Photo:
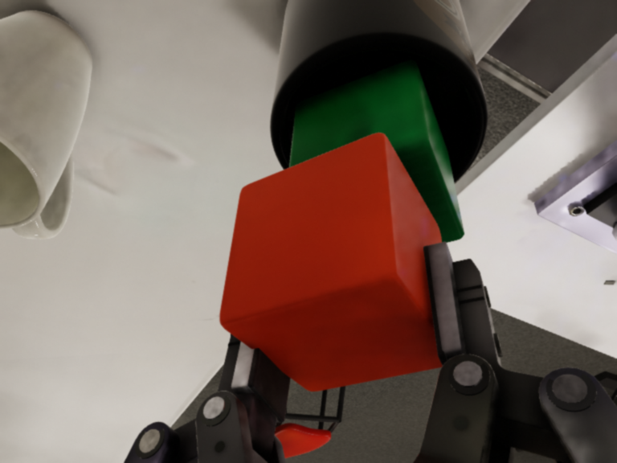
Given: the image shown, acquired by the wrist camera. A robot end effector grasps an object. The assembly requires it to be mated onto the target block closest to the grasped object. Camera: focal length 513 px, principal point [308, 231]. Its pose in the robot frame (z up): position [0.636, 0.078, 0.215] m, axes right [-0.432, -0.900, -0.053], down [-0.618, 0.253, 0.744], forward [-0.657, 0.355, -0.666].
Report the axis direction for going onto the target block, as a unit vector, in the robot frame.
[0.00, 0.00, -1.00]
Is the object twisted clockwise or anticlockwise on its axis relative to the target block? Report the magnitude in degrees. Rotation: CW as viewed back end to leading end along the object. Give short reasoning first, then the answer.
Across its leading end, its midline runs from [280, 229] to [414, 182]
Matched to the target block, that would run from [277, 226] to [416, 186]
So it's rolled about 4° anticlockwise
=> anticlockwise, 4°
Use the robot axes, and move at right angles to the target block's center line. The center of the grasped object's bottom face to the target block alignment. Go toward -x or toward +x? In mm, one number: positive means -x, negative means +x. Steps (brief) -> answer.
Move to the right ≈ 12.2 mm, along [-0.35, -0.94, 0.00]
Move away from the viewer ≈ 10.9 mm, along [-0.94, 0.35, 0.00]
x: 12.2 × -0.35 + 10.9 × -0.94 = -14.5 mm
=> 14.5
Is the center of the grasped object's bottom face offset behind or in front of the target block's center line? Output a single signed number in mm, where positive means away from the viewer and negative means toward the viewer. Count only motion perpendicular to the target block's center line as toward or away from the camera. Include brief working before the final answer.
Leading end at [343, 207], target block at [379, 214]
Gap along the axis ≈ 6.8 mm
Pushed straight on, it lands at [343, 193]
Its miss has a component of 22.3 px toward the viewer
Scale that way ≈ 2.04 px/mm
Offset = 22.3 / 2.04 = 10.9 mm
=> -10.9
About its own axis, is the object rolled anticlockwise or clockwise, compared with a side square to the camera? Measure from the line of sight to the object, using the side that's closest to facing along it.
anticlockwise
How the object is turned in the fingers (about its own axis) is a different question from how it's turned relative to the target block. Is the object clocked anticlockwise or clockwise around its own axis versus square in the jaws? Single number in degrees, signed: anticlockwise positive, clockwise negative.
7
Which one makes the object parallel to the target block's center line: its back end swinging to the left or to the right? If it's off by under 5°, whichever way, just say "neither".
neither
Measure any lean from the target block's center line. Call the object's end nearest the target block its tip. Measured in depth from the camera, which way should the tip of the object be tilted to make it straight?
Away from the camera
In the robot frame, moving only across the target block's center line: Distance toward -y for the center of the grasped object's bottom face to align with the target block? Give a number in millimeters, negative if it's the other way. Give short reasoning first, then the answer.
Move to the right ≈ 12.2 mm, along [-0.35, -0.94, 0.00]
Move away from the viewer ≈ 10.9 mm, along [-0.94, 0.35, 0.00]
y: 12.2 × -0.94 + 10.9 × 0.35 = -7.7 mm
=> 7.7
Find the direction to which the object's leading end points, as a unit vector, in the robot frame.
[0.04, 0.00, -1.00]
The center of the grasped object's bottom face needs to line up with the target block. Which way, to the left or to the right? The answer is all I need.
right
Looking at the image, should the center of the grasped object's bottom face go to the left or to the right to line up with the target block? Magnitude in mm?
right, 12.2 mm
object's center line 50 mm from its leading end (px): [344, 344]
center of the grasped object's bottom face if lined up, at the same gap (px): [380, 229]
